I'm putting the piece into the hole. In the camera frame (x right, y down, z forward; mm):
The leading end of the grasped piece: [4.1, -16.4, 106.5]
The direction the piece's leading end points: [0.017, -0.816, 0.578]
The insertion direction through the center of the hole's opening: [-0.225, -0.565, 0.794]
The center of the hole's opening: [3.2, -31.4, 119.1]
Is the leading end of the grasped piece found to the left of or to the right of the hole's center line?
Left
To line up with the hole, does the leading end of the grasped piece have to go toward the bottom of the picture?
No
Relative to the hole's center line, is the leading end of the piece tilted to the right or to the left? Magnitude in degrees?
Right, 13 deg
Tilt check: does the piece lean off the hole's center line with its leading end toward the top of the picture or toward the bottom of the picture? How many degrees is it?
Up, 19 deg
